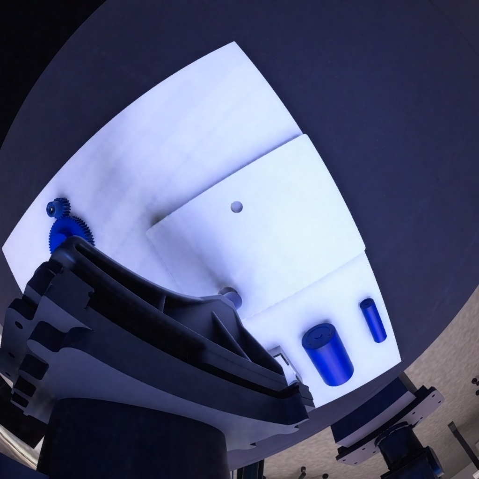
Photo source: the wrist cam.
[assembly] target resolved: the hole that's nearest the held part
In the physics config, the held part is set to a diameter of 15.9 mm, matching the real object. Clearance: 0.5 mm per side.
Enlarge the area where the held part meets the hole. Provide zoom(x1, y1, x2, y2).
zoom(180, 260, 280, 360)
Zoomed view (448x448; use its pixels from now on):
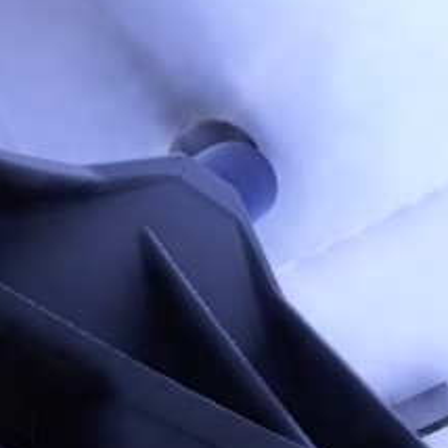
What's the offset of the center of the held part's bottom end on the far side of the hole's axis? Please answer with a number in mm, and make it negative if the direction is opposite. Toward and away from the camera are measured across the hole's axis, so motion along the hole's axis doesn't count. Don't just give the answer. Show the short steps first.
Leading end at (235, 183), hole at (214, 164)
Gap along the axis ≈ 3.8 mm
Pushed straight in, it lands at (237, 175)
Its miss has a component of 6.3 px away from the camera
Scale that way ≈ 4.92 px/mm
Offset = 6.3 / 4.92 = 1.3 mm
=> 1.3
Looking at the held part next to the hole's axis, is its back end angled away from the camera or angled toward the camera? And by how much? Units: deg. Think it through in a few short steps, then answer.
Leading end at (235, 183)
10 mm back along its center line: (217, 197)
If it were straight, that would be at (231, 208)
The difference has a component of 6.9 px toward the camera
At about 5.17 px/mm, that's 6.9 / 5.17 = 1.3 mm
Its back end leans asin(1.3 / 10) = 7° that way, so its leading end points away from the camera
=> toward, 7°
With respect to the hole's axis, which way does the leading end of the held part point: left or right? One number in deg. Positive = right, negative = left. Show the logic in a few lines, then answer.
Leading end at (235, 183)
10 mm back along its center line: (217, 197)
If it were straight, that would be at (231, 208)
The difference has a component of 16.5 px left
At about 5.85 px/mm, that's 16.5 / 5.85 = 2.8 mm
Its back end leans asin(2.8 / 10) = 16° that way, so its leading end points right
=> 16
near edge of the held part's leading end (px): (246, 142)
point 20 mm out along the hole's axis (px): (202, 212)
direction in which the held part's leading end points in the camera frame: [0.30, 0.02, 0.96]
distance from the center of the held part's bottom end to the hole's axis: 4.8 mm
